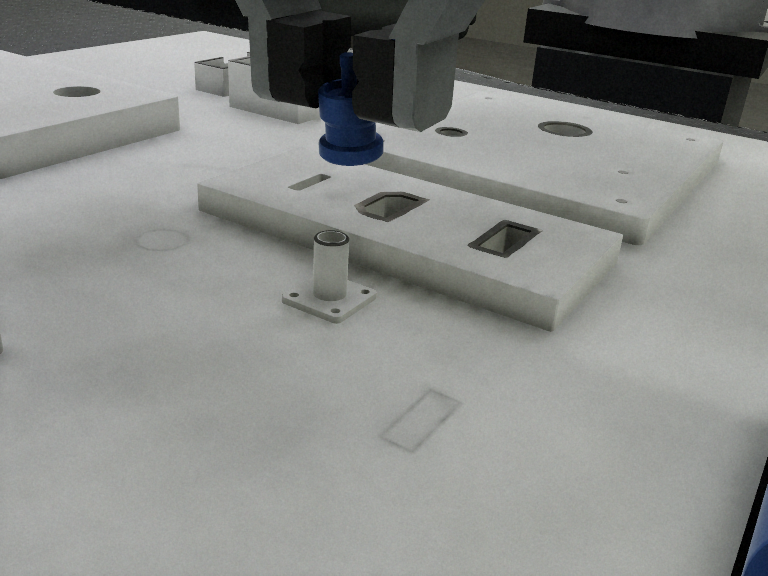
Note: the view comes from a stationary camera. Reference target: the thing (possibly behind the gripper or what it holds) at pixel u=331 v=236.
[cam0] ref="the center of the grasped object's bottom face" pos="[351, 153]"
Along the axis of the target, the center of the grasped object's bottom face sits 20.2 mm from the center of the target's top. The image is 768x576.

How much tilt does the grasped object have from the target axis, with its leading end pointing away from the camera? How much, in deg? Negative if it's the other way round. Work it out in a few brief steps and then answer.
Leading end at [351, 153]
20 mm back along its center line: [348, 65]
If it were straight, that would be at [355, 62]
The difference has a component of 1.9 px closer to the camera
At about 0.97 px/mm, that's 1.9 / 0.97 = 2.0 mm
Its top leans asin(2.0 / 20) = 6° that way, so its leading end points farther from the camera
Answer: +6

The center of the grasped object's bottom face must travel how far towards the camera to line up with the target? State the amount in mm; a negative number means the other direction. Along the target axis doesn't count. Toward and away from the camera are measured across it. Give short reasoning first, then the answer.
Leading end at [351, 153], target at [331, 236]
Gap along the axis ≈ 20.2 mm
Pushed straight on, it lands at [347, 235]
Its miss has a component of 2.0 px farther from the camera
Scale that way ≈ 1.71 px/mm
Offset = 2.0 / 1.71 = 1.2 mm
Answer: +1.2

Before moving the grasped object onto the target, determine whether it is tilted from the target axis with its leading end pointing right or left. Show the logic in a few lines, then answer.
Leading end at [351, 153]
20 mm back along its center line: [348, 65]
If it were straight, that would be at [355, 62]
The difference has a component of 6.6 px left
At about 4.72 px/mm, that's 6.6 / 4.72 = 1.4 mm
Its top leans asin(1.4 / 20) = 4° that way, so its leading end points right
Answer: Right

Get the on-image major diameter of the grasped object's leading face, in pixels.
64 px

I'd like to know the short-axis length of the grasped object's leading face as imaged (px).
26 px

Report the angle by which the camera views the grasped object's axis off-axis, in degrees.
67 degrees

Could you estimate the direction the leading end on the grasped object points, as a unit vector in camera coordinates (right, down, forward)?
[0.01, 0.83, 0.55]

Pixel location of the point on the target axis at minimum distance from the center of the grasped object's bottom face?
[334, 154]
